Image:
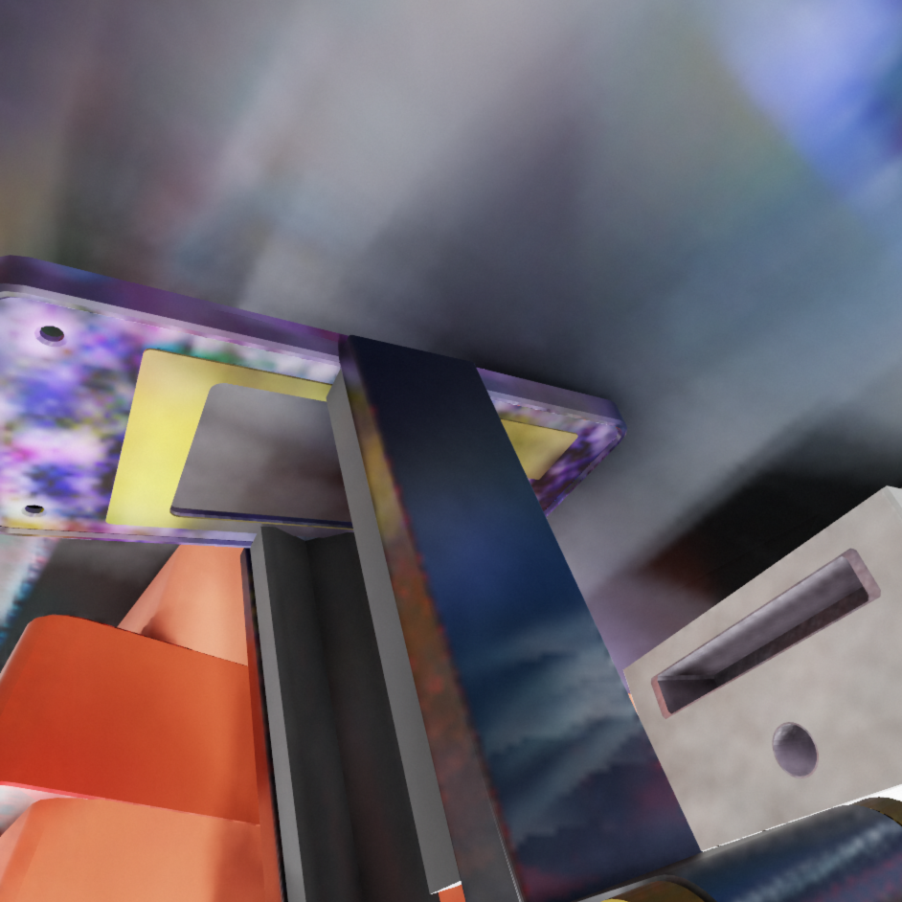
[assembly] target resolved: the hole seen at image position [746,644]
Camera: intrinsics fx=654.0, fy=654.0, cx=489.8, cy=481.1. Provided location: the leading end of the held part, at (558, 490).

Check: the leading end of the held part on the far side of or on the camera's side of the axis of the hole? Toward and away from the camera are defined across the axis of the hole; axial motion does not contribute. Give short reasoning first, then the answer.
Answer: Leading end at (558, 490), hole at (746, 644)
Gap along the axis ≈ 28.3 mm
Pushed straight in, it lands at (654, 504)
Its miss has a component of 98.3 px away from the camera
Scale that way ≈ 3.41 px/mm
Offset = 98.3 / 3.41 = 28.8 mm
Final answer: far side
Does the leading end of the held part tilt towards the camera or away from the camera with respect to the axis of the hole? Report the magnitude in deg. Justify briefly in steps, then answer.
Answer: Leading end at (558, 490)
50 mm back along its center line: (346, 463)
If it were straight, that would be at (339, 459)
The difference has a component of 7.2 px towards the camera
At about 1.58 px/mm, that's 7.2 / 1.58 = 4.6 mm
Its back end leans asin(4.6 / 50) = 5° that way, so its leading end points away from the camera
Final answer: away, 5°
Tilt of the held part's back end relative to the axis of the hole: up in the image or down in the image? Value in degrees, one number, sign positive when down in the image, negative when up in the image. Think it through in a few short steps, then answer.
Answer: Leading end at (558, 490)
50 mm back along its center line: (346, 463)
If it were straight, that would be at (339, 459)
The difference has a component of 5.6 px down in the image
At about 5.38 px/mm, that's 5.6 / 5.38 = 1.0 mm
Its back end leans asin(1.0 / 50) = 1° that way, so its leading end points up in the image
Final answer: 1
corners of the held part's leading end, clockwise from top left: (622, 407), (634, 430), (506, 559), (499, 537)
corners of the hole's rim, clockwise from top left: (656, 676), (844, 554), (871, 599), (669, 715)
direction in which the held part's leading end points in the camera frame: [0.83, 0.11, 0.55]
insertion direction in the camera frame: [0.87, 0.12, 0.47]
